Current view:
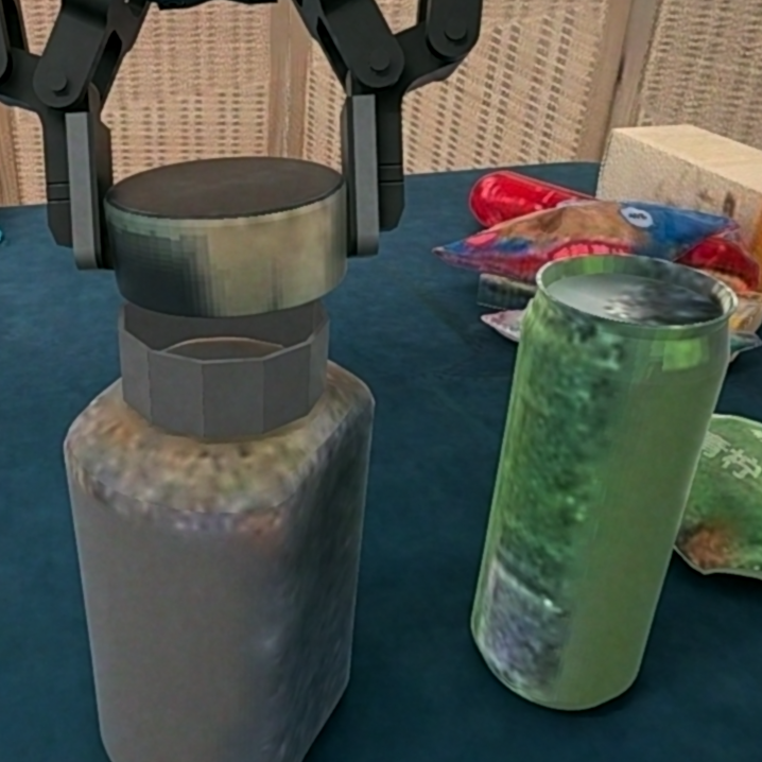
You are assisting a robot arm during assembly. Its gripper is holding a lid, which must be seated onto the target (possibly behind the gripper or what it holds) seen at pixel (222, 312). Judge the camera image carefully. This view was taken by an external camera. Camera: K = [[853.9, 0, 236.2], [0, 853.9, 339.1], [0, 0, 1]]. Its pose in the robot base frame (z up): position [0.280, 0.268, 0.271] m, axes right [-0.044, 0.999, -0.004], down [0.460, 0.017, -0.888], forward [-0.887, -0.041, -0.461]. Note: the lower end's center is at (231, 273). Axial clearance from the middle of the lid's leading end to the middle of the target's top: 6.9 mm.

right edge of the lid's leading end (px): (346, 265)
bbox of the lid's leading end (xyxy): [116, 237, 346, 318]
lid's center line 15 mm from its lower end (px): (227, 218)
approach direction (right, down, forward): [0.00, 0.89, 0.46]
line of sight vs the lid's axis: 70 degrees
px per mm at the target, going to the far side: 1.7
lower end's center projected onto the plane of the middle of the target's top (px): (231, 296)
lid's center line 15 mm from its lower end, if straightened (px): (231, 219)

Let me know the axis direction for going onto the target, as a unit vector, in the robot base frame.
[0.00, 0.00, -1.00]

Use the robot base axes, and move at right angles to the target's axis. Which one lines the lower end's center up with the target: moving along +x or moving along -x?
+x

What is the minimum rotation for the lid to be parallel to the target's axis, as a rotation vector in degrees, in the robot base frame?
[-4, 3, 0]

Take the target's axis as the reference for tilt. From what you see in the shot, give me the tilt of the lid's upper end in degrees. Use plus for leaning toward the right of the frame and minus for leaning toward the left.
-4°

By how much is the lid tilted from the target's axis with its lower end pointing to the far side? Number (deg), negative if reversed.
-3

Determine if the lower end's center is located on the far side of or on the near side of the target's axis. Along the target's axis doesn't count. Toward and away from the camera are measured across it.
far side

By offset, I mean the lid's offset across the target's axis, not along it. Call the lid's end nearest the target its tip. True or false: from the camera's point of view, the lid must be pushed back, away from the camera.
False

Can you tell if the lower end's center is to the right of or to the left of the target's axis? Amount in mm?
2.4 mm right

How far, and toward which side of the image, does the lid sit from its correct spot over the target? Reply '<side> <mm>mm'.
right 2.4mm
